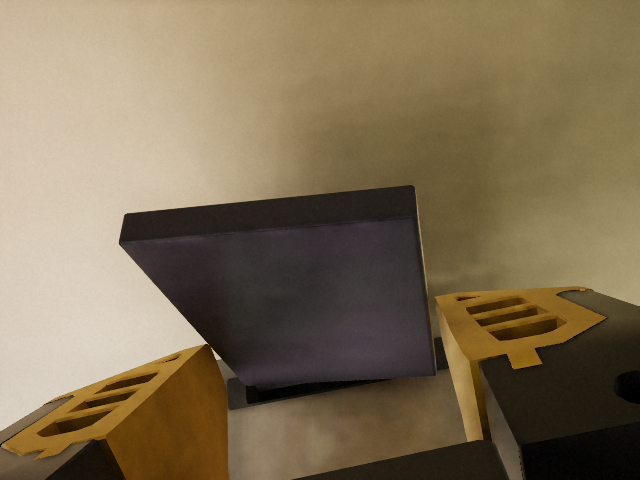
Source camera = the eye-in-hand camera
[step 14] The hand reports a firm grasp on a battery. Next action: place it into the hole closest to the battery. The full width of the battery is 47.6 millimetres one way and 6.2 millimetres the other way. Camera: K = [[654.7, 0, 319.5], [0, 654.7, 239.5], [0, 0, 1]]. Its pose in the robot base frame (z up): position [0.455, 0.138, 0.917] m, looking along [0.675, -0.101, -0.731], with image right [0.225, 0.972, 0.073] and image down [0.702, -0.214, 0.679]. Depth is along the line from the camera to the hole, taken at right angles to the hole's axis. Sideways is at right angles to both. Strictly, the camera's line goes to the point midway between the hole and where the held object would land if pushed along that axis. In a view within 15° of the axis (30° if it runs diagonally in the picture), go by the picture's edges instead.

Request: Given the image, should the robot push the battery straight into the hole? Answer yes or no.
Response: No. Roll the battery 8.2 deg anticlockwise, as seen from its back end. Then guide it straight in.
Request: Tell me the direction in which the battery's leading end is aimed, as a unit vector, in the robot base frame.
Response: [0.97, -0.01, -0.26]
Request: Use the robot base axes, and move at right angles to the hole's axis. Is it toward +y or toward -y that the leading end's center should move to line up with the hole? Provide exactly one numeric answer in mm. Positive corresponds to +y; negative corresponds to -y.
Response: -0.5
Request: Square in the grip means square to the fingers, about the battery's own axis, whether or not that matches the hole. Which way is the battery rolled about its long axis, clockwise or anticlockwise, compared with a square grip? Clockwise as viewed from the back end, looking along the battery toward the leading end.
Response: clockwise
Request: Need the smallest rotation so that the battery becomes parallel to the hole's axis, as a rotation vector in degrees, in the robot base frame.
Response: [0, 0, 0]
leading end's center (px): (338, 369)
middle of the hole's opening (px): (338, 373)
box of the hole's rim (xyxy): [245, 341, 437, 404]
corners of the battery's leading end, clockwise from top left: (246, 363), (435, 352), (437, 377), (244, 386)
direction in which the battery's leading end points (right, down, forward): [0.19, 0.51, 0.84]
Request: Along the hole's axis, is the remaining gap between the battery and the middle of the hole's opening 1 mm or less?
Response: no
